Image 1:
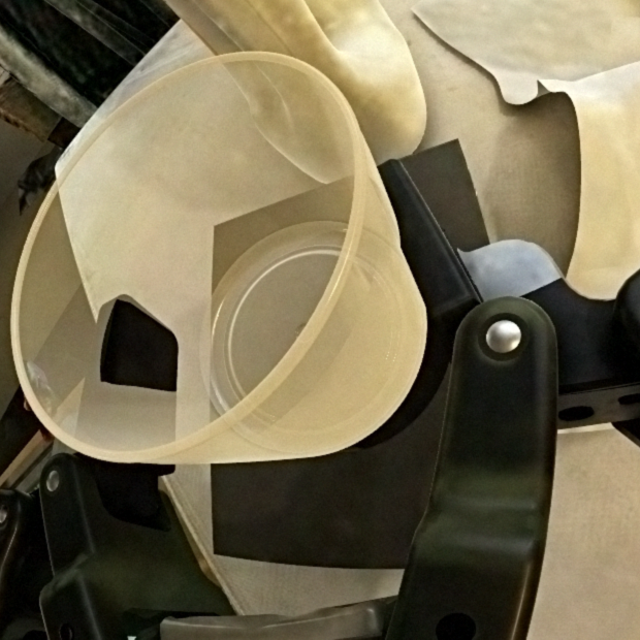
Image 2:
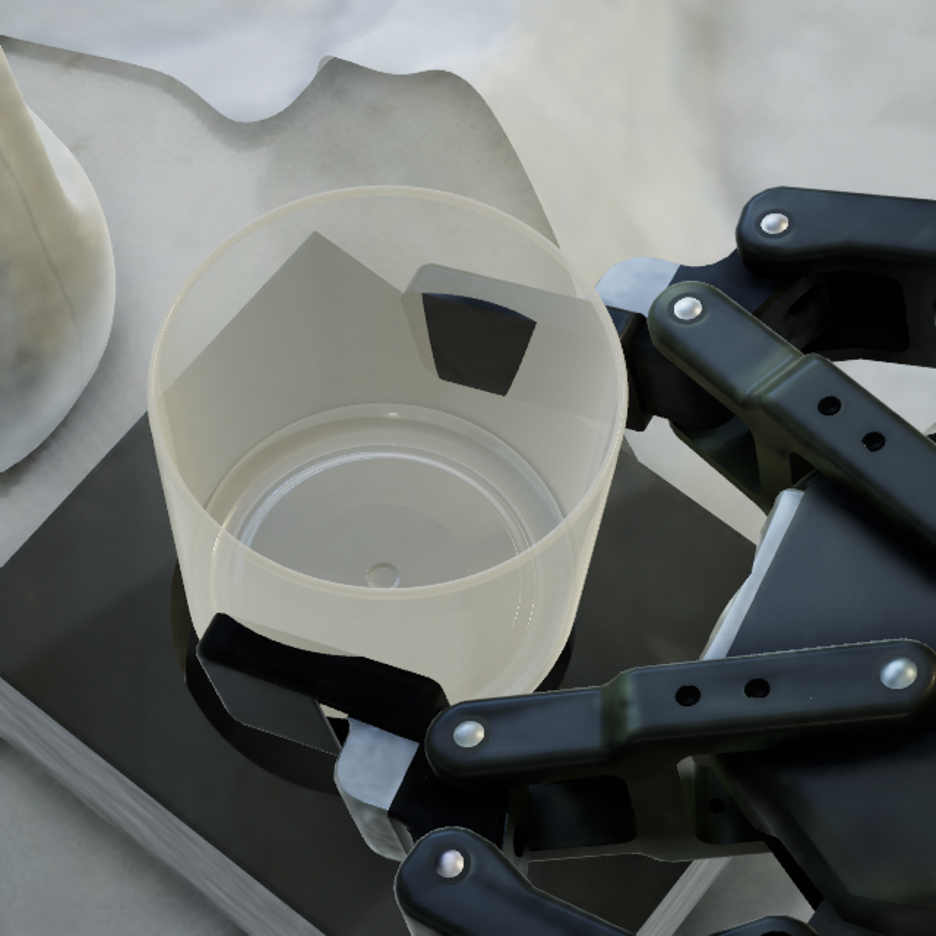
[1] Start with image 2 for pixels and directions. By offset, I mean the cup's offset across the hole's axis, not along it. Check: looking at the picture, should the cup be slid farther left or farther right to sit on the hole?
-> Farther left
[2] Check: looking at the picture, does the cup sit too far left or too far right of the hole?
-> Too far right
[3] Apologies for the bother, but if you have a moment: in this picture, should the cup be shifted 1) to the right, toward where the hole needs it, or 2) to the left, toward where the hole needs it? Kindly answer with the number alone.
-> 2
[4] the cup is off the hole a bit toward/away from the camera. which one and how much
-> toward, 2.9 mm
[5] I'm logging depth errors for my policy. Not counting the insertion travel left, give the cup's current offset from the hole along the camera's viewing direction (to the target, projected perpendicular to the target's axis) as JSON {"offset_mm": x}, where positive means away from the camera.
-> {"offset_mm": -2.9}
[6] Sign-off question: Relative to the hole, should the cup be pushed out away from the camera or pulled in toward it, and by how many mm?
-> Out away from the camera, 2.9 mm
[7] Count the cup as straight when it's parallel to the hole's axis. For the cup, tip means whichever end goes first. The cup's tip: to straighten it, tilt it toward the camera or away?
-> Away, by 5°.
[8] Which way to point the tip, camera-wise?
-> Away from the camera.
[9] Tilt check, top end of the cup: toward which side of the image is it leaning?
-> Right
